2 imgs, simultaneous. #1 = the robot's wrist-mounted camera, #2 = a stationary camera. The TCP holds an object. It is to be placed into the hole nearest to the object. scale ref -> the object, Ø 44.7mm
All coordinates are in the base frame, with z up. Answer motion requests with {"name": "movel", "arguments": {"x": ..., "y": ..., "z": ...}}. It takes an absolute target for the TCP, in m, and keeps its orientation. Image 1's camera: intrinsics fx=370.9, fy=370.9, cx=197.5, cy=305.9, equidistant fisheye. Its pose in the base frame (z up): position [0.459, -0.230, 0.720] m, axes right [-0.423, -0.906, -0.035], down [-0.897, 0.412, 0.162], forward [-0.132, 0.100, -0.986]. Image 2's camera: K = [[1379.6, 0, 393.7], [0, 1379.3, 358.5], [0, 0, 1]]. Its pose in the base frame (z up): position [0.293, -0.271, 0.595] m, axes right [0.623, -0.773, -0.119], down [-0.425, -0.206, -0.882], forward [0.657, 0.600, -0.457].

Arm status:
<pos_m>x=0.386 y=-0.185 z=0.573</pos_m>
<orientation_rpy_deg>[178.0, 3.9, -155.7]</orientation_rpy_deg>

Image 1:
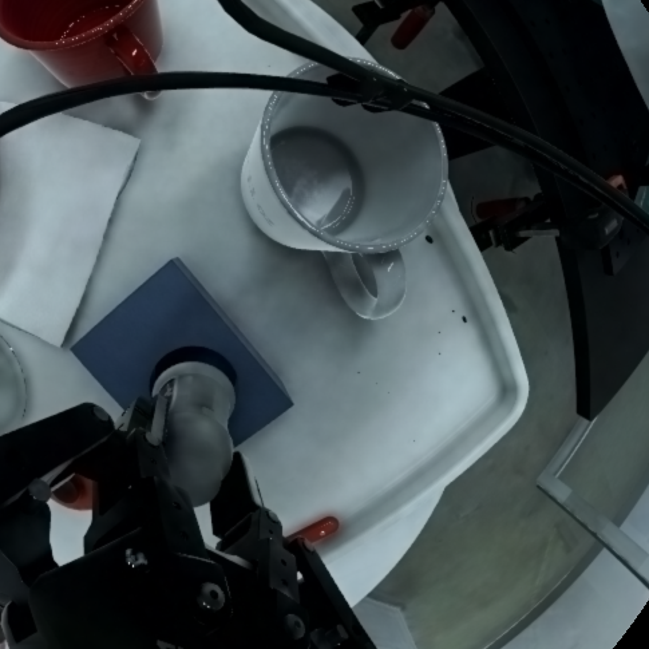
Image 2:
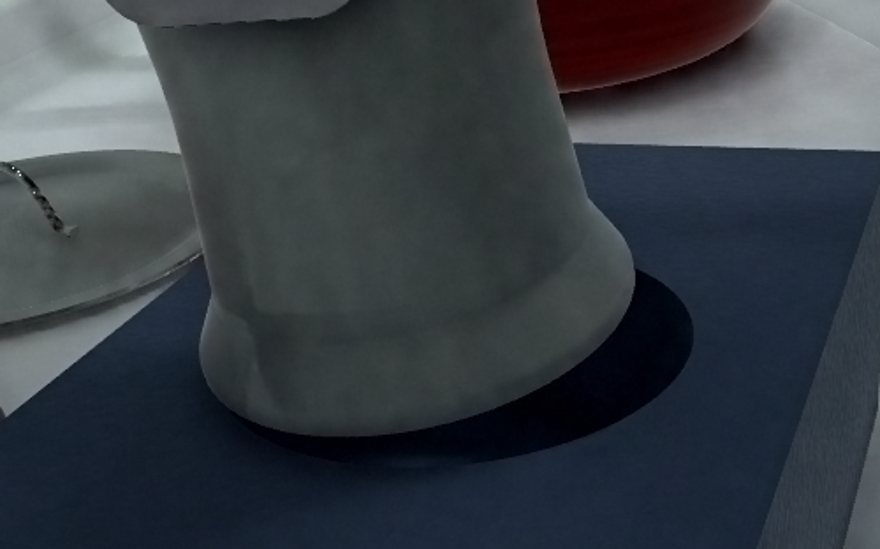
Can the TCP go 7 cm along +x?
{"name": "movel", "arguments": {"x": 0.456, "y": -0.185, "z": 0.573}}

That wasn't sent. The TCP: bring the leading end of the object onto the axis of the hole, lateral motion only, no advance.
{"name": "movel", "arguments": {"x": 0.389, "y": -0.187, "z": 0.573}}
